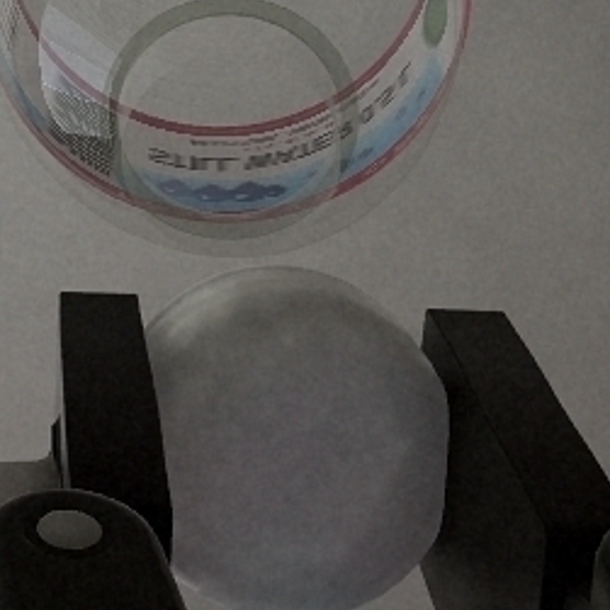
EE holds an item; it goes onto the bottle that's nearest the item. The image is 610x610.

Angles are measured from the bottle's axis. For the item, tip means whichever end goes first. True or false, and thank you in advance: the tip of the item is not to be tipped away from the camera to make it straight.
True

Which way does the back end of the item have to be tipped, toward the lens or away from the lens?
Away from the lens

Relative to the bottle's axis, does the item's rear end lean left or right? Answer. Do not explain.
right

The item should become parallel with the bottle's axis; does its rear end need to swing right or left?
left

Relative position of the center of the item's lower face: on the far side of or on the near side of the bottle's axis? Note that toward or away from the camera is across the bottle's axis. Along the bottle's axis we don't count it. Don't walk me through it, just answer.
far side

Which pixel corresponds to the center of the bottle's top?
[230, 156]

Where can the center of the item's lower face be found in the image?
[273, 422]

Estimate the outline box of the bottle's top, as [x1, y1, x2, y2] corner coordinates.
[121, 52, 341, 257]

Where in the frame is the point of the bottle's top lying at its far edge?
[237, 257]

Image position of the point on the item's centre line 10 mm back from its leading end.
[289, 455]

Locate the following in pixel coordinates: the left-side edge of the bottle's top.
[120, 162]

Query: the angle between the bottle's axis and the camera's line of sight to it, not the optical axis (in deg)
22°

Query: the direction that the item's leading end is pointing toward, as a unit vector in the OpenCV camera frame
[0.02, -0.02, 1.00]

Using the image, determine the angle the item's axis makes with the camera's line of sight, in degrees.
17°

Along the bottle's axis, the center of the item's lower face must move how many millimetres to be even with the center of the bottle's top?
31.3 mm

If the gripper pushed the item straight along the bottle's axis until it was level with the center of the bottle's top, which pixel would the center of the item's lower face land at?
[260, 270]

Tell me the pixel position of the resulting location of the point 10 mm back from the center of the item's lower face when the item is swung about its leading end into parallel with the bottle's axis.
[278, 484]
